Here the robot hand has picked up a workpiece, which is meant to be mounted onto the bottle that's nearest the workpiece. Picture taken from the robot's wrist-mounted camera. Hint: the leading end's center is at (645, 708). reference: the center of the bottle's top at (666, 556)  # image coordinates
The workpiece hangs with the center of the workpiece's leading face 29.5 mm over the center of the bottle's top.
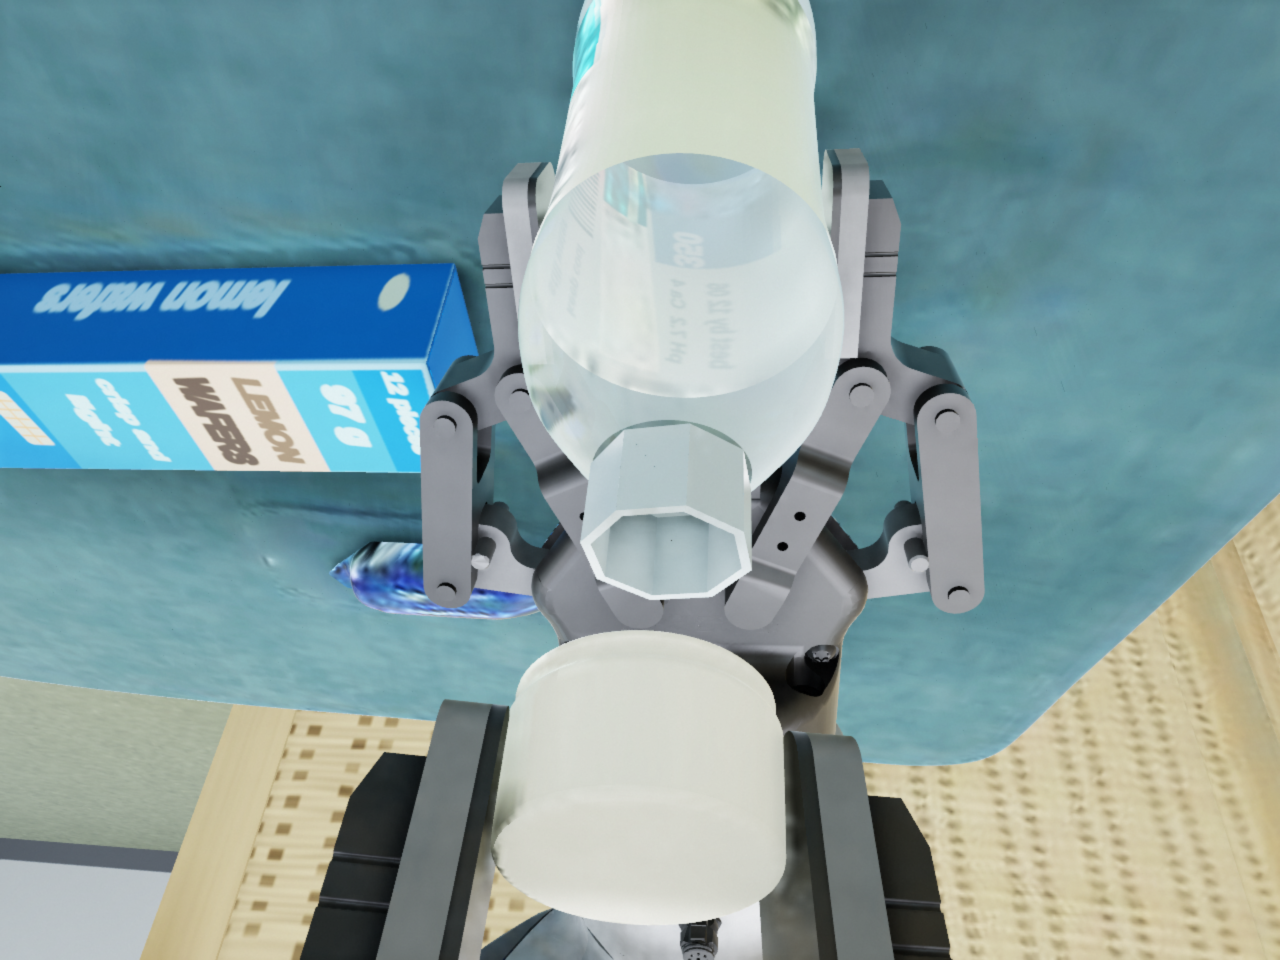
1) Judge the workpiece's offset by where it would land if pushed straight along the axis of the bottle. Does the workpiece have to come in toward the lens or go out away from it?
out

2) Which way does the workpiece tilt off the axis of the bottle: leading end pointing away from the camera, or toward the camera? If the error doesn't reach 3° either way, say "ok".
Away

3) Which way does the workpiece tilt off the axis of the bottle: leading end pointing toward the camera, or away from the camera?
Away
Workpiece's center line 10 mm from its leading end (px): (641, 788)
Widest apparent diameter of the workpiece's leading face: 259 px
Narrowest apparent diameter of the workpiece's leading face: 145 px
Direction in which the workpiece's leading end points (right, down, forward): [0.05, -0.68, 0.73]
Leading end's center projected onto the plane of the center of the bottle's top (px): (658, 505)
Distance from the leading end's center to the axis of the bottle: 12.6 mm
